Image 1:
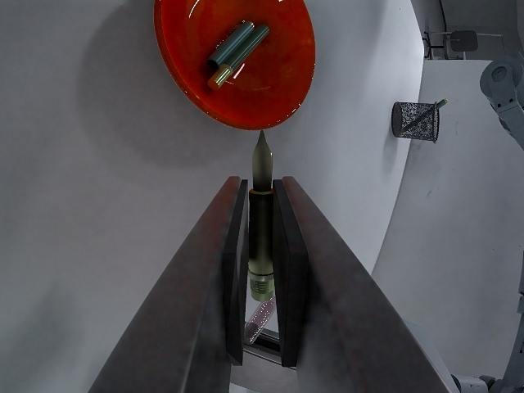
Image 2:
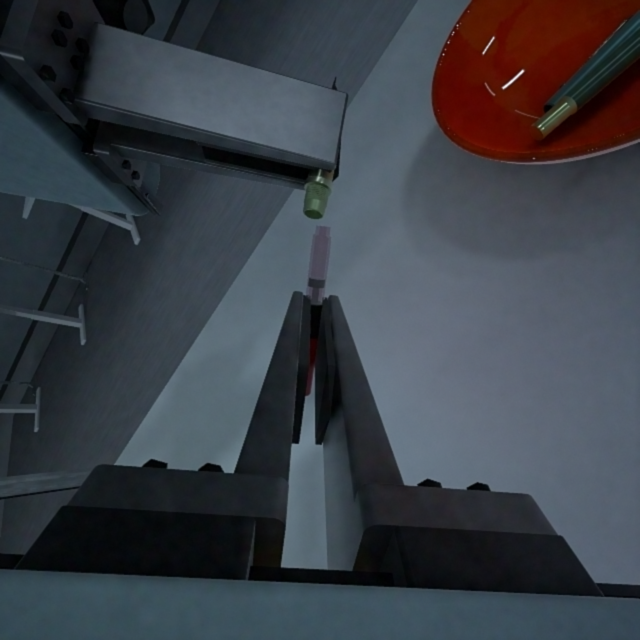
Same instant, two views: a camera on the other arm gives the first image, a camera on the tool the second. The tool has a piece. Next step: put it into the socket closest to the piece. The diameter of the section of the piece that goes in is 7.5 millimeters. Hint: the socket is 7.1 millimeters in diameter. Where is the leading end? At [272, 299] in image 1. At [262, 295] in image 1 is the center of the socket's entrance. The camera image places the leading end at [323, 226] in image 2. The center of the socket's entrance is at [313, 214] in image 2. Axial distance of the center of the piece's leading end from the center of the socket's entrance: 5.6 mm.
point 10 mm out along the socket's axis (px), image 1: [262, 314]
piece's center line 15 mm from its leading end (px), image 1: [257, 321]
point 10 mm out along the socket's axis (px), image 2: [308, 238]
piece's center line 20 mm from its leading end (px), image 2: [317, 278]
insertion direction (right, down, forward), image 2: [0.18, -0.98, 0.13]
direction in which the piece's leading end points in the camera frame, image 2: [0.12, -0.95, -0.29]
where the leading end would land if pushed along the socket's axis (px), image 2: [326, 212]
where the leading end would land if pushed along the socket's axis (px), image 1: [272, 288]
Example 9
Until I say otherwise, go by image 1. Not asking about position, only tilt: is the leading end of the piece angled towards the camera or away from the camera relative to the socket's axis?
towards
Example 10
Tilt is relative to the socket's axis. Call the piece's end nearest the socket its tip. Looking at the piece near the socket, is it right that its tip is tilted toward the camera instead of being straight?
Yes
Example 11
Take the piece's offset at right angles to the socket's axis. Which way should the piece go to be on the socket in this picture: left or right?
left
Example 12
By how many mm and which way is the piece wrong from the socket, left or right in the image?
4.0 mm right
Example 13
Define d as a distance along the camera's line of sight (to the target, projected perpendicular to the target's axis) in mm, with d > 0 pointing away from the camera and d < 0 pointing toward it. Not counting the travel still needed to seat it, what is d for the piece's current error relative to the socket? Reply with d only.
4.8
